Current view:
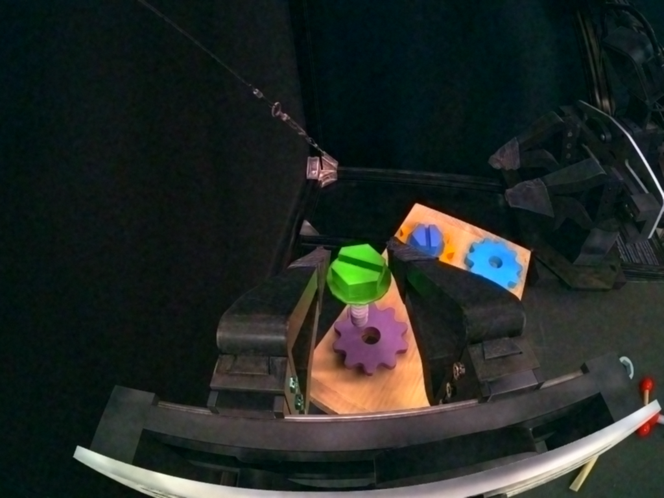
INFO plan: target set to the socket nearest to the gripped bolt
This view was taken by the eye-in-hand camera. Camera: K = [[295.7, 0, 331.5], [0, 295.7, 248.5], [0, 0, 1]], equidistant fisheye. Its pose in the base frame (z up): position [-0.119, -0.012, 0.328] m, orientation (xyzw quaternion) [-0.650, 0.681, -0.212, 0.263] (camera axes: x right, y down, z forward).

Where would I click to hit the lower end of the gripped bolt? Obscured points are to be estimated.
(359, 320)
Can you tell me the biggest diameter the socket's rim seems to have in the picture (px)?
19 px
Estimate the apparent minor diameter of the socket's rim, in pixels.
17 px
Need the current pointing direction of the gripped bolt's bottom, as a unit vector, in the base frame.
[-0.03, 0.00, -1.00]
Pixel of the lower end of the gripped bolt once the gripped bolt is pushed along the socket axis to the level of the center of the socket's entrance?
(359, 329)
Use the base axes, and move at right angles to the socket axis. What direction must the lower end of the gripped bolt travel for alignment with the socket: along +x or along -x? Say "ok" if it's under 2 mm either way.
-x
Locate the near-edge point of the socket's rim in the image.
(370, 344)
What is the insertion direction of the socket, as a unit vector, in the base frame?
[0.00, 0.00, -1.00]
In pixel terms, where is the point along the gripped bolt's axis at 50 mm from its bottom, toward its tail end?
(358, 275)
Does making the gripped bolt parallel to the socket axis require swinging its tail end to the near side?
yes
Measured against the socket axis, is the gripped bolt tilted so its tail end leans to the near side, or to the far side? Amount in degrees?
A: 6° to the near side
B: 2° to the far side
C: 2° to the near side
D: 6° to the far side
B
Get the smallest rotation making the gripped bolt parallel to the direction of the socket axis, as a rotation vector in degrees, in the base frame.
[0, -2, 0]
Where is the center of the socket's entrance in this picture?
(370, 335)
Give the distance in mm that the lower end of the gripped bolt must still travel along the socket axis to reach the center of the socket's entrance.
14.8 mm
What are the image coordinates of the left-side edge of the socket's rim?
(361, 335)
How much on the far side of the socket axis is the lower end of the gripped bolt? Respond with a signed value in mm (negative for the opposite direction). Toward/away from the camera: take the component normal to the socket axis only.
4.6
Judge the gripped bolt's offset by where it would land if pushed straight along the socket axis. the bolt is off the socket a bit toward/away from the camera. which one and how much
away, 4.6 mm
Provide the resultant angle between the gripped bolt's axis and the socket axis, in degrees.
2°
